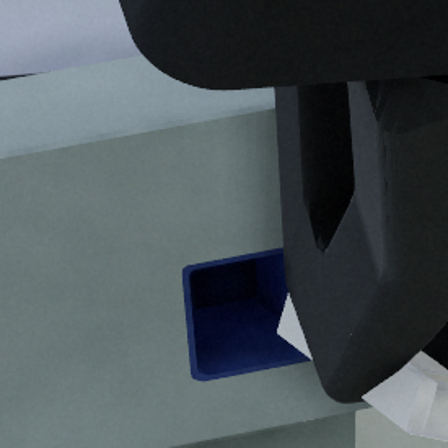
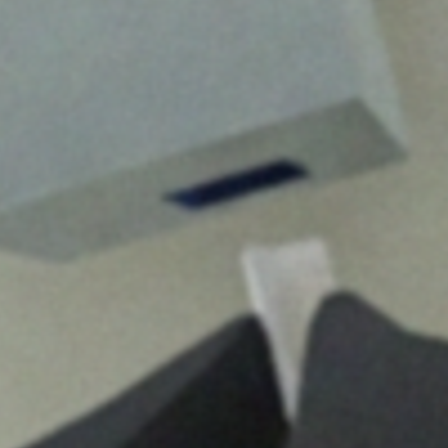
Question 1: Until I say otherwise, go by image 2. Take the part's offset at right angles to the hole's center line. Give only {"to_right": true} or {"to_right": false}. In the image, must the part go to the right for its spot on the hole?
{"to_right": false}

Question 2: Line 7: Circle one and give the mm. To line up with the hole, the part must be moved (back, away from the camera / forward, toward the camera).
Back, away from the camera, 1.6 mm

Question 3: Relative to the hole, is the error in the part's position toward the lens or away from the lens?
Toward the lens
